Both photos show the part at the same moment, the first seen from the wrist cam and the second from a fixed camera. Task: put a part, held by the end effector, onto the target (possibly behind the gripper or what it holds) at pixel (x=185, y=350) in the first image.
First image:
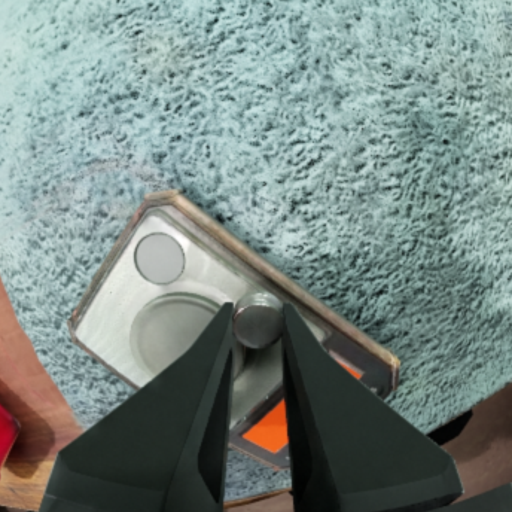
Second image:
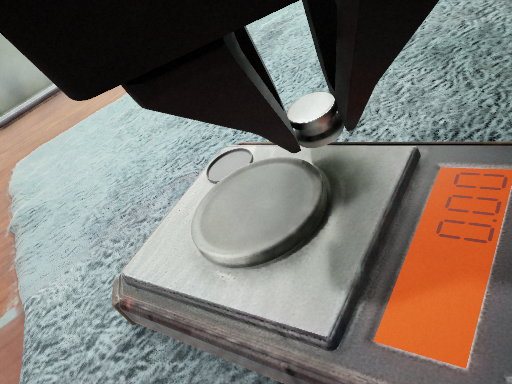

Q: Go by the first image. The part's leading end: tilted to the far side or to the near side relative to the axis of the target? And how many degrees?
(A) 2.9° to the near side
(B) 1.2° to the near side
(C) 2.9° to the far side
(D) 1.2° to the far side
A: A

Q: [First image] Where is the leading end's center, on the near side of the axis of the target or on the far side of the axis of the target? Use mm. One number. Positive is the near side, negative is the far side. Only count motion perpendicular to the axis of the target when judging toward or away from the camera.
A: 25.5

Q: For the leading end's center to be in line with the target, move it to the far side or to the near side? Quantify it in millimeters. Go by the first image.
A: far side, 25.5 mm

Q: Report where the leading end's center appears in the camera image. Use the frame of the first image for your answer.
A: x=258, y=312

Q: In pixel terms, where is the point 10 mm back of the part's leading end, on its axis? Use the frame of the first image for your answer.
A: x=257, y=326

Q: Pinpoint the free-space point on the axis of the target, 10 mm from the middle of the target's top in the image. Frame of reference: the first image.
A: x=179, y=363

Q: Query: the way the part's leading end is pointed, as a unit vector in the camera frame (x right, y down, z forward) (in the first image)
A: [-0.01, -0.17, 0.99]

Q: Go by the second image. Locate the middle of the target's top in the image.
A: x=254, y=203

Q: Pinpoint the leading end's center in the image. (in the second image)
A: x=320, y=132

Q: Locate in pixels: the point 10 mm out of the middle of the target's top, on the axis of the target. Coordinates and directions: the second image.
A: x=241, y=180

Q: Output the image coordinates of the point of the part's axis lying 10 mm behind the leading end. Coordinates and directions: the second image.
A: x=310, y=108

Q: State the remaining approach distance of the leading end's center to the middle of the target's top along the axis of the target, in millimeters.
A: 3.6 mm

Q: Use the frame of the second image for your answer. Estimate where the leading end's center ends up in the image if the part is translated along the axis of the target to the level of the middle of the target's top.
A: x=323, y=140

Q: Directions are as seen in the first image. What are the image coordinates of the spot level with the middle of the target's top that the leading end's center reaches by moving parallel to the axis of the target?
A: x=258, y=308
